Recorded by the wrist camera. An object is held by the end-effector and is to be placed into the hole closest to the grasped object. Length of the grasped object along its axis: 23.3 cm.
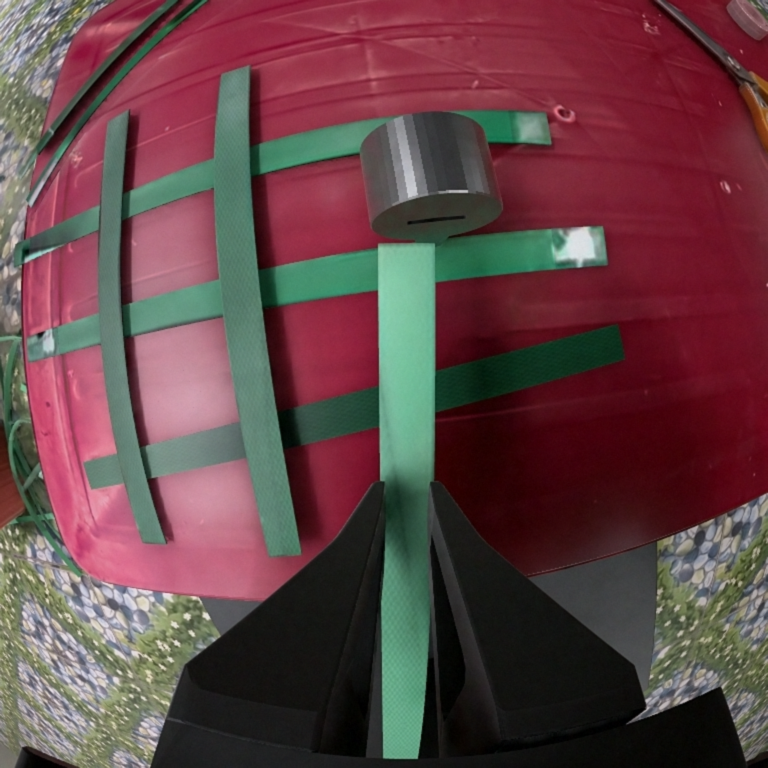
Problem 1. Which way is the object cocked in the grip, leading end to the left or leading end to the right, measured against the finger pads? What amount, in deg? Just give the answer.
0 degrees
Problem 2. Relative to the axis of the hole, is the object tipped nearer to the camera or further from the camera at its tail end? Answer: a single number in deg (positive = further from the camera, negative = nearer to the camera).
-1
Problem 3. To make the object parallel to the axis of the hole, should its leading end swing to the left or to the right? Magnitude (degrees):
Left, 7 degrees
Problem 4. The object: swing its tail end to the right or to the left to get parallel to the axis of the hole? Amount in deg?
Right, 7 degrees
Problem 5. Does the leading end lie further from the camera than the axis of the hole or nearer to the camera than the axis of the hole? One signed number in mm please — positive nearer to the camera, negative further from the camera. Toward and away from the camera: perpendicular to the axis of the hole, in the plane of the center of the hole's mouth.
8.8
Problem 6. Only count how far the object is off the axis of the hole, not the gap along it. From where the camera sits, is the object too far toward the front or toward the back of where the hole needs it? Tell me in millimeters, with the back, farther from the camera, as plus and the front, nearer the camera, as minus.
-8.8 mm
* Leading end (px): (406, 243)
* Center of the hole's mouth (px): (437, 219)
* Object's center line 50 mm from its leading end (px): (407, 421)
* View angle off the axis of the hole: 71 degrees
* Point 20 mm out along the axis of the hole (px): (447, 281)
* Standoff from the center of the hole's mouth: 8.9 mm
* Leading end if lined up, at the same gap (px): (442, 246)
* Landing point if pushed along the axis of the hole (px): (401, 214)
